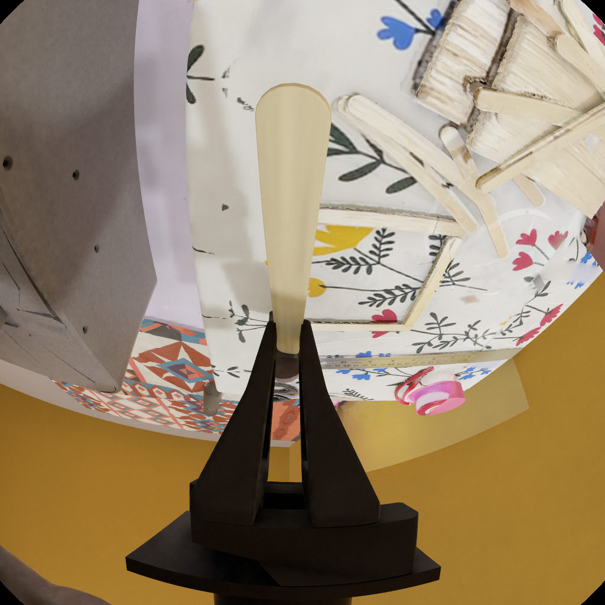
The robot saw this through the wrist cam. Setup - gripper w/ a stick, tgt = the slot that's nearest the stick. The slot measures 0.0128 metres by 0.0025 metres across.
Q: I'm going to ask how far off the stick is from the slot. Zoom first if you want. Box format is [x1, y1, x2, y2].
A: [240, 280, 340, 380]
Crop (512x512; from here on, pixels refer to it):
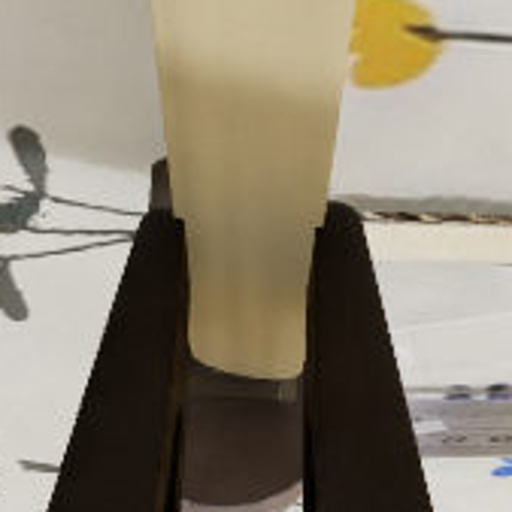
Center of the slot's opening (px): (224, 385)
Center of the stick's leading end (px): (247, 369)
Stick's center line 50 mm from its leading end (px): (248, 196)
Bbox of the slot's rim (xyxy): [166, 370, 283, 399]
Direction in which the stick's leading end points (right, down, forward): [-0.05, 0.43, 0.90]

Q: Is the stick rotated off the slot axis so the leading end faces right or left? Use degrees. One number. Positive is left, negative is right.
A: 0

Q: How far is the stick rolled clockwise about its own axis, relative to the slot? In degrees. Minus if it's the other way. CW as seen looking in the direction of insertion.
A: 8

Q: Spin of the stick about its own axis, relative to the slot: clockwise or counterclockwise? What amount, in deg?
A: Clockwise, 8°

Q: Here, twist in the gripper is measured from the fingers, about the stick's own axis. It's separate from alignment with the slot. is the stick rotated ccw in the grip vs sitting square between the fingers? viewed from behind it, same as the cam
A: no

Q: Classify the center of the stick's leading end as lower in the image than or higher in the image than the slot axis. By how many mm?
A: Higher, 1.6 mm

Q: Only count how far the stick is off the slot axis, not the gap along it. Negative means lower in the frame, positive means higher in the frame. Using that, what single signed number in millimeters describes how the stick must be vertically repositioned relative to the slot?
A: -1.6 mm

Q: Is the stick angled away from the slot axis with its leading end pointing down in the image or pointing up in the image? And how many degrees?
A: Down, 7°

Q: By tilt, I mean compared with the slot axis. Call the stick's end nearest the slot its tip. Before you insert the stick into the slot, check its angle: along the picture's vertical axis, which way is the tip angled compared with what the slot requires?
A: Down

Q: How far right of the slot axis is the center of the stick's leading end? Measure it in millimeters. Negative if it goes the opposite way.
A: 2.5

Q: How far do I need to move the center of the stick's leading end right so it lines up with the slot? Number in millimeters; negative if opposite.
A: -2.5
